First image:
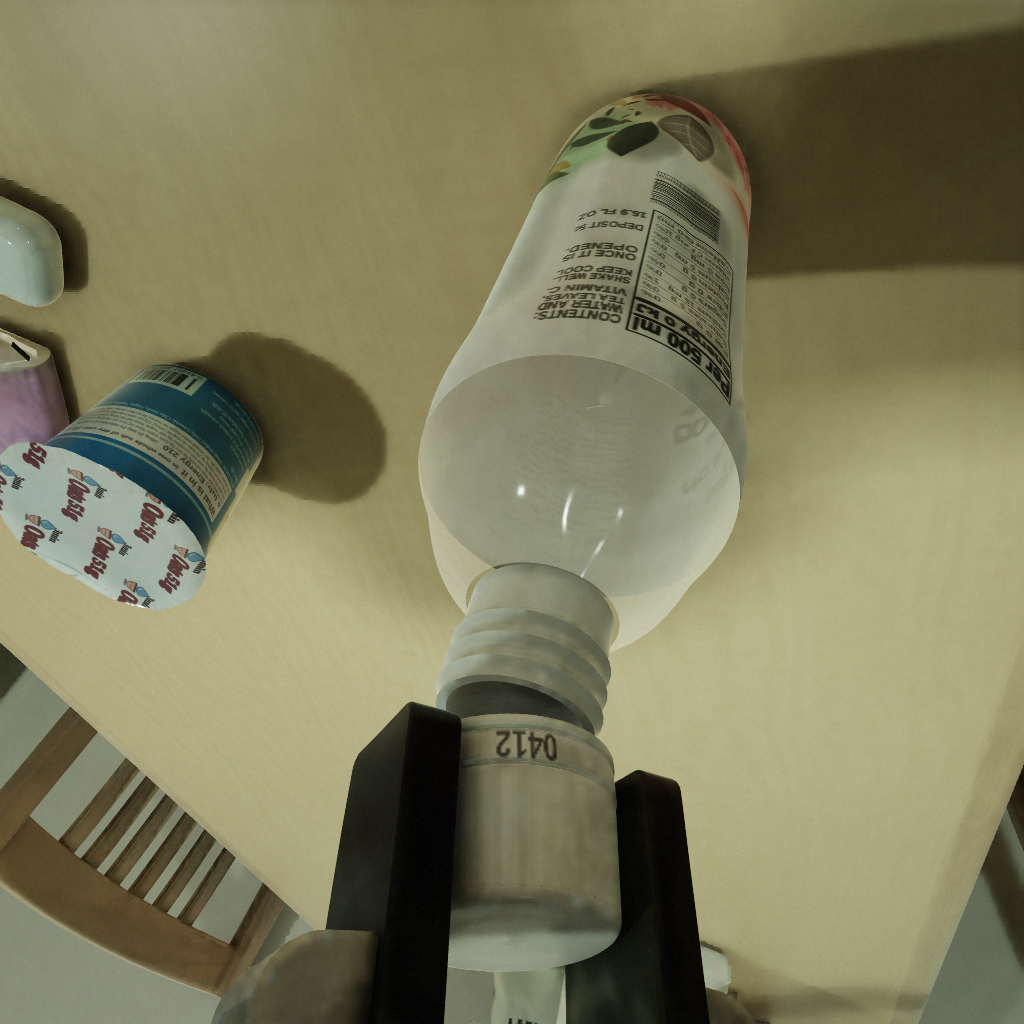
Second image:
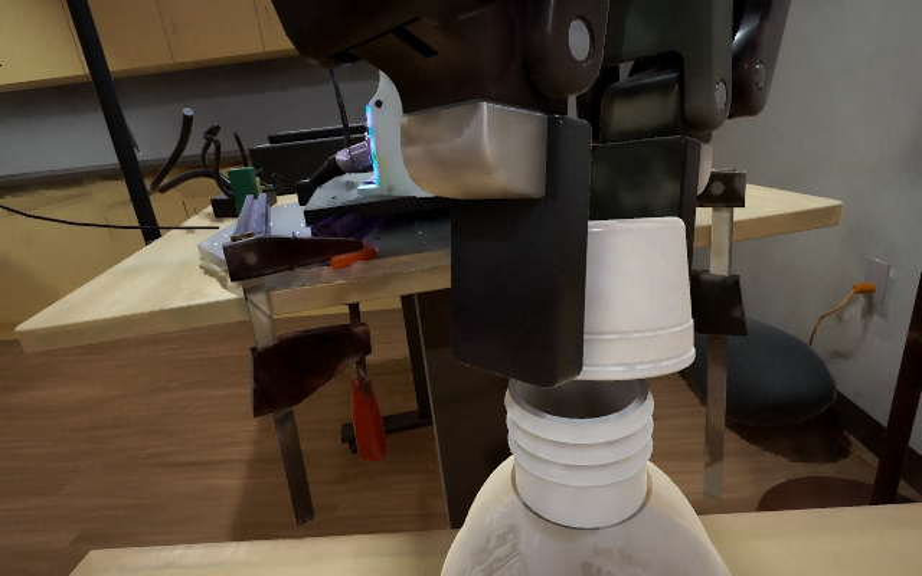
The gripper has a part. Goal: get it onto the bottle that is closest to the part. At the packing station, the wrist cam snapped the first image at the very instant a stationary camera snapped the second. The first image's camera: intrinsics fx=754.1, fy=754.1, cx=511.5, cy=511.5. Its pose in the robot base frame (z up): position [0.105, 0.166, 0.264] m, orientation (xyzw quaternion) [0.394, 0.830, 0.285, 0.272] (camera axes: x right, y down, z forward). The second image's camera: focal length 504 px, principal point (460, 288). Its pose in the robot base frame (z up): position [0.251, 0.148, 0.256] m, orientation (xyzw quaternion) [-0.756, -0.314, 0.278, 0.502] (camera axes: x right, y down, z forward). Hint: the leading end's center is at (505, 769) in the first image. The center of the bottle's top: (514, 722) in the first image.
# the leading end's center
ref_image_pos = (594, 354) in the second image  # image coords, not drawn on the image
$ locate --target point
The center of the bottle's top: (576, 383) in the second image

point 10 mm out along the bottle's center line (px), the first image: (498, 783)
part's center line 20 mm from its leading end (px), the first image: (507, 911)
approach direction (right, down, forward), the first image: [0.23, -0.69, 0.69]
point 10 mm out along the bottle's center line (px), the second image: (574, 334)
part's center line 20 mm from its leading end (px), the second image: (591, 241)
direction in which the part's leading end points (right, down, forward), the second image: [0.05, 0.99, 0.11]
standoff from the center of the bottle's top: 6 mm
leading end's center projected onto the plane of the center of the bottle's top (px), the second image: (595, 384)
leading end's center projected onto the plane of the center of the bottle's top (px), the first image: (514, 733)
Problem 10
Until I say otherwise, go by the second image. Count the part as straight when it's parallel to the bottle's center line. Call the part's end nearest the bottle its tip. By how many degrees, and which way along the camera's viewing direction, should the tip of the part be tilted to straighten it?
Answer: 14° away from the camera
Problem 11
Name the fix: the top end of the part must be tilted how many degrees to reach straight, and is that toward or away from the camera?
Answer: 14 degrees toward the camera
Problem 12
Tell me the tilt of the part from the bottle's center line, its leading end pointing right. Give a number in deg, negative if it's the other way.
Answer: 0
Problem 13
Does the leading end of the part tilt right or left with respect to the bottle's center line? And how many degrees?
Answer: 0°
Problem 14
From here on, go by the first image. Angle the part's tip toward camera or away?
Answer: toward
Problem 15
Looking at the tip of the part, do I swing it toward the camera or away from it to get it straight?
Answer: Toward
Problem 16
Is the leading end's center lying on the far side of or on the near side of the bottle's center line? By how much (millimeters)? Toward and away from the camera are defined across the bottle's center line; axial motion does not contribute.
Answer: far side, 3 mm
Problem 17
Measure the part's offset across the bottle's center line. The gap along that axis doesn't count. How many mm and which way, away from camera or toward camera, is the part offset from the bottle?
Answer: 3 mm away from the camera.
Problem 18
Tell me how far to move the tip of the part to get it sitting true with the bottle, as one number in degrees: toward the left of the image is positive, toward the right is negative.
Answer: -14°
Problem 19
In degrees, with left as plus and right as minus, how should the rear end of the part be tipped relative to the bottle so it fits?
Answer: +14°
